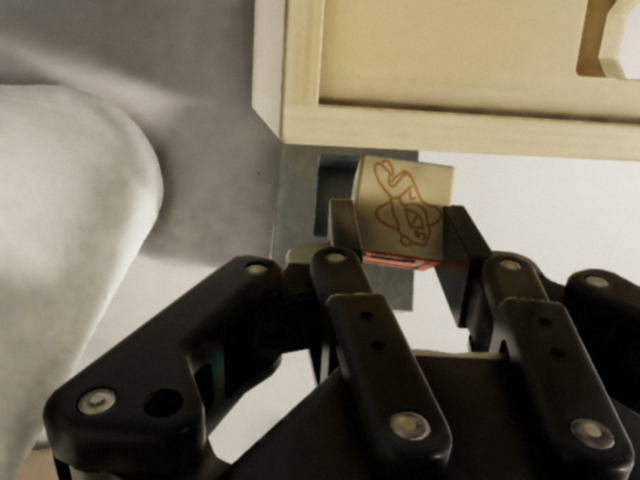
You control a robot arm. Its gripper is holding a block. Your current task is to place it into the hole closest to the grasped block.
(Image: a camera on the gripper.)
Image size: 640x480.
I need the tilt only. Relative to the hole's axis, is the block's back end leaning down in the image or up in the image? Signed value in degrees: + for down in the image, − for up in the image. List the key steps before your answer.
Leading end at (389, 223)
20 mm back along its center line: (397, 213)
If it were straight, that would be at (398, 212)
The difference has a component of 1.4 px down in the image
At about 3.04 px/mm, that's 1.4 / 3.04 = 0.5 mm
Its back end leans asin(0.5 / 20) = 1° that way, so its leading end points up in the image
So: +1
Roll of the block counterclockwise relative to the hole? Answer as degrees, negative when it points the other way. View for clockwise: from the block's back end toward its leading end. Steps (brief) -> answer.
Across its leading end, its midline runs from (348, 217) to (430, 230)
Matched to the hole, that would run from (348, 221) to (431, 226)
So it's rolled about 5° clockwise
So: -5
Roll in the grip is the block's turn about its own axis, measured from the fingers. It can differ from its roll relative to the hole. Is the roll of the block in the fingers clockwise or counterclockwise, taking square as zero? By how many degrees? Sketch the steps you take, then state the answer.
Across its leading end, its midline runs from (348, 217) to (430, 230)
Square in the fingers, that would run from (347, 222) to (431, 225)
So it's rolled about 7° clockwise
So: Clockwise, 7°
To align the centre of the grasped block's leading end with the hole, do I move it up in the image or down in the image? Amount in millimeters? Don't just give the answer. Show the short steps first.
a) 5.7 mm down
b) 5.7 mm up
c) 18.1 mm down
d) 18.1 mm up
Leading end at (389, 223), hole at (357, 196)
Gap along the axis ≈ 34.1 mm
Pushed straight in, it lands at (378, 239)
Its miss has a component of 42.1 px down in the image
Scale that way ≈ 2.33 px/mm
Offset = 42.1 / 2.33 = 18.1 mm
So: d
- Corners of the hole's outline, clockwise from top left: (318, 153), (400, 158), (397, 241), (312, 236)
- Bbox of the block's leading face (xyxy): [342, 177, 435, 271]
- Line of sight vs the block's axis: 12°
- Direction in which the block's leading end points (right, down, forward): [-0.01, 0.13, 0.99]
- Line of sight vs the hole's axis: 14°
